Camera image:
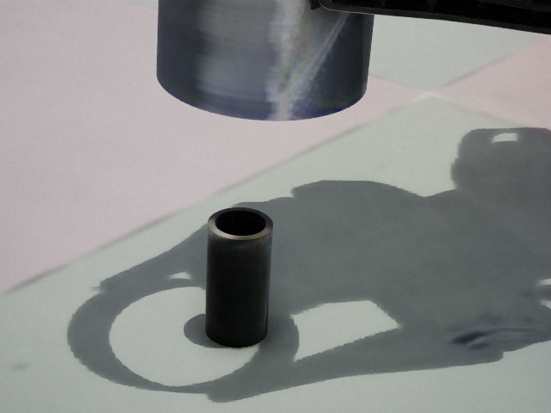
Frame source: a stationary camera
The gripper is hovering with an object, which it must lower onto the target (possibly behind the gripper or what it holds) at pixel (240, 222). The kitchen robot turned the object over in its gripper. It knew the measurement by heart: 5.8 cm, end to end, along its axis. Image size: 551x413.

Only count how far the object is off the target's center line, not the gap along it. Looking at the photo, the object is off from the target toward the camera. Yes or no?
Yes
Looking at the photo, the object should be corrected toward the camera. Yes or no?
No
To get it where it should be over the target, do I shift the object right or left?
left
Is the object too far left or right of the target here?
right
